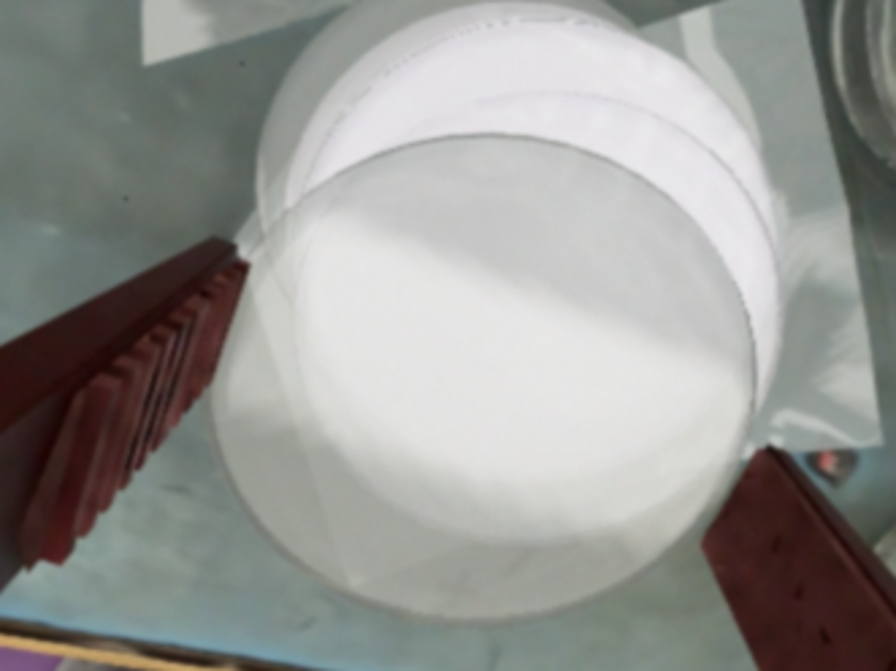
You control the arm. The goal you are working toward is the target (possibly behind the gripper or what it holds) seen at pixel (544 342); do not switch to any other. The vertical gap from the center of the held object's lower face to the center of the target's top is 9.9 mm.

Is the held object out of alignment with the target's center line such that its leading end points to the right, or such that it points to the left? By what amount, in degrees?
Right, 0.9°
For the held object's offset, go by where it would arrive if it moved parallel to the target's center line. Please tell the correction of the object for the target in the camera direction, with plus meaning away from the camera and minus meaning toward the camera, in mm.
-5 mm
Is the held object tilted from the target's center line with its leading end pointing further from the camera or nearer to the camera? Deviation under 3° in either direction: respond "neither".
neither
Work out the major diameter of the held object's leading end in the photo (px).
544 px
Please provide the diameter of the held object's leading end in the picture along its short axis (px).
480 px
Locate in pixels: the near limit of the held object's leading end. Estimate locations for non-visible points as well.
(436, 132)
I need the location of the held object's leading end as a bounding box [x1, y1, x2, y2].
[210, 132, 750, 617]
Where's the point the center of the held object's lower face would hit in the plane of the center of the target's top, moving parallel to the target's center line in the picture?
(485, 377)
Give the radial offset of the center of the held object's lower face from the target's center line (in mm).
12 mm
